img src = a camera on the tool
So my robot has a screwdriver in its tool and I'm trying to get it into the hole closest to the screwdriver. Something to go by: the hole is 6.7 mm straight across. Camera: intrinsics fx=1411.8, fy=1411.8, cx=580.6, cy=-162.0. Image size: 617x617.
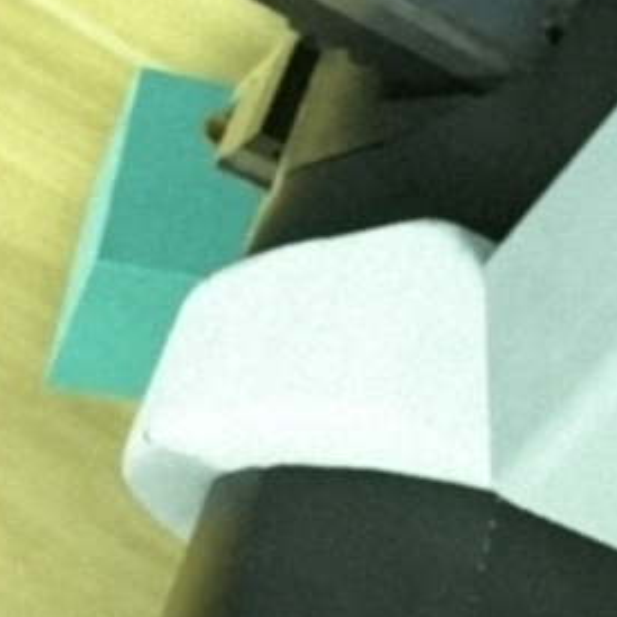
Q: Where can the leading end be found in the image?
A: (227, 116)
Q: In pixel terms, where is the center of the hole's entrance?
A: (223, 130)
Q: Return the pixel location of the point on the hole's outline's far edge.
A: (230, 116)
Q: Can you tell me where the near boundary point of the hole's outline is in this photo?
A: (216, 144)
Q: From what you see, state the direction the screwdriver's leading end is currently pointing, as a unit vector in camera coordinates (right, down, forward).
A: [-0.58, 0.51, 0.64]
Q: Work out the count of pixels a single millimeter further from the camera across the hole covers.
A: 4.6
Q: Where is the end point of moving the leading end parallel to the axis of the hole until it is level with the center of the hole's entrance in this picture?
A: (222, 127)
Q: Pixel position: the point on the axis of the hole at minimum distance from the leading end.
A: (228, 118)
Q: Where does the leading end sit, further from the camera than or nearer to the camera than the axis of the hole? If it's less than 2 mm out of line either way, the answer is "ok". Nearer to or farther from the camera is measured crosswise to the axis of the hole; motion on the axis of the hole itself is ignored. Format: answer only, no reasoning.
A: ok
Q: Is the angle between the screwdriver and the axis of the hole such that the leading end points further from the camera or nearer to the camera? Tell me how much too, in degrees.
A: Unclear from this view: somewhere between 6° nearer and 24° further. A closer look or another angle would help.
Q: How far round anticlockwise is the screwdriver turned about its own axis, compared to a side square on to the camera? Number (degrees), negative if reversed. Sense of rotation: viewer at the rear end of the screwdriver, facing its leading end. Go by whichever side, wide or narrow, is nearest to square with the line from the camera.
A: 25
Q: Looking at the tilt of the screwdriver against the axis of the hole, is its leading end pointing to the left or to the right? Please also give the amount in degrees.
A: Unclear from this view: probably between 24° left and 6° right. I'd look again from closer, or from another side.
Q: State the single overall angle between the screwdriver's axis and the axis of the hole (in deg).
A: 13
